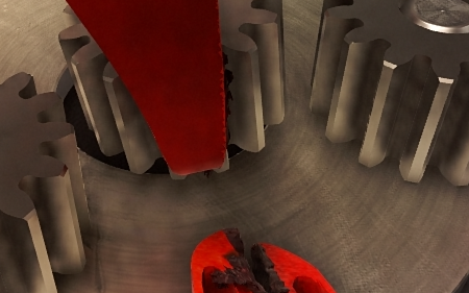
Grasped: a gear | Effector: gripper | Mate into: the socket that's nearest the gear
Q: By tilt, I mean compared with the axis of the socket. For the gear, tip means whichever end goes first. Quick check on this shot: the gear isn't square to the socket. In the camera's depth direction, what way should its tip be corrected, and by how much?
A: Toward the camera, 1.9°
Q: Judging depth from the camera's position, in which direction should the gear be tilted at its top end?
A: Away from the camera's position
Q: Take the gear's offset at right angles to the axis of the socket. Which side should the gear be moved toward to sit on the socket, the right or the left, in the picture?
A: left
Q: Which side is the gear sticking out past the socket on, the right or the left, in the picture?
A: right
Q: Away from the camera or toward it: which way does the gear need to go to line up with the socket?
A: away
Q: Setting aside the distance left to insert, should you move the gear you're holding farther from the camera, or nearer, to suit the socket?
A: Farther
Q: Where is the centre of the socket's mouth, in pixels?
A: [162, 88]
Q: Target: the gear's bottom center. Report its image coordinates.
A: [184, 101]
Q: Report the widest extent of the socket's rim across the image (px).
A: 220
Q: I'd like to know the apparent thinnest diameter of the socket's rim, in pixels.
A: 148
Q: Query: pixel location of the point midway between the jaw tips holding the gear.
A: [156, 70]
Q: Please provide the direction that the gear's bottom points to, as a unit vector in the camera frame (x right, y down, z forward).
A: [0.21, 0.75, 0.63]
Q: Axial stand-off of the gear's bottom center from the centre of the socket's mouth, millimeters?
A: 4 mm
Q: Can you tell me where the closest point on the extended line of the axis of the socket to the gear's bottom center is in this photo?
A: [161, 74]
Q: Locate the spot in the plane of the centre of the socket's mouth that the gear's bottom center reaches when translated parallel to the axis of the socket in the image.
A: [184, 115]
